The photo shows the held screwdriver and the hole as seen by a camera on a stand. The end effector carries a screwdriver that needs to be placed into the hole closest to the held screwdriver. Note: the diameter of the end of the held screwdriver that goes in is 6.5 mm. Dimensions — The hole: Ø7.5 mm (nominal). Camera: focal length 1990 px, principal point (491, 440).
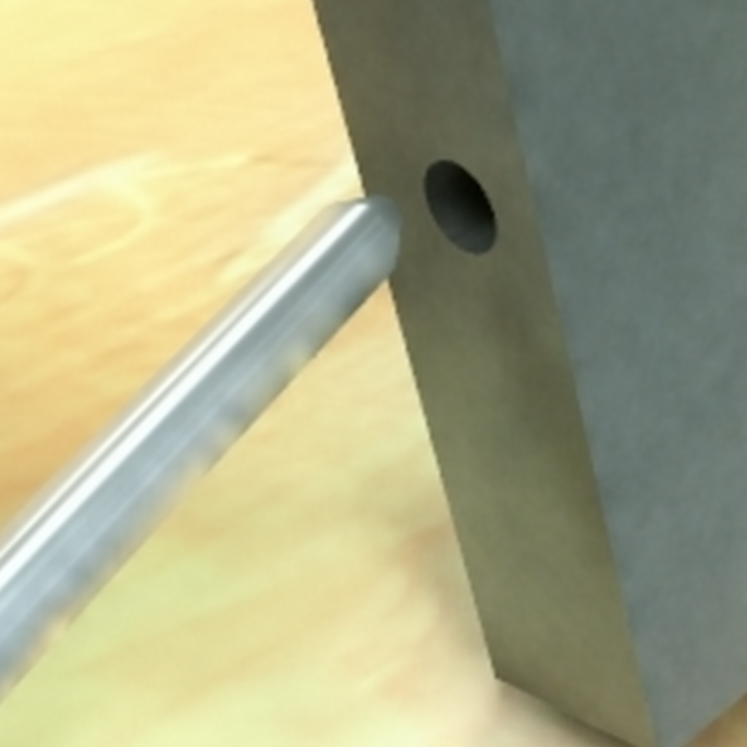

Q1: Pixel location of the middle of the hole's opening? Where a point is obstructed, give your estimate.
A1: (459, 207)
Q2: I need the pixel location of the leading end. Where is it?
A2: (383, 213)
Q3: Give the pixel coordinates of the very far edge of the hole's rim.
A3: (435, 221)
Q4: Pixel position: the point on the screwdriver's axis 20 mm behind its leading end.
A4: (228, 372)
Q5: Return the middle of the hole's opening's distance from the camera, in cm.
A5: 14.5 cm
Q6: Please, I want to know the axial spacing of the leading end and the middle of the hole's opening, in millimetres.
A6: 7.0 mm
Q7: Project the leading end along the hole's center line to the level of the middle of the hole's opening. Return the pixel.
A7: (456, 171)
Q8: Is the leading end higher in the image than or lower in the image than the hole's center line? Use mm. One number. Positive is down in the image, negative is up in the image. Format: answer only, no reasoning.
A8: -2.3
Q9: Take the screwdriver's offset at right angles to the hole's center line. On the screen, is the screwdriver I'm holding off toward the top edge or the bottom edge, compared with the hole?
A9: top
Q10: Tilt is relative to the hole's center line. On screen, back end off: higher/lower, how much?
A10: Lower, 11°
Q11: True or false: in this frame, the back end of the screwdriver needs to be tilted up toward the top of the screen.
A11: True
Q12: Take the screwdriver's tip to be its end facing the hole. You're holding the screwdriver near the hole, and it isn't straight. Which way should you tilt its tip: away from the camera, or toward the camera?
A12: toward
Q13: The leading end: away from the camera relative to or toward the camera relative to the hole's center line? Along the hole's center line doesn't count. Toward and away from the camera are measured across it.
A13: Toward
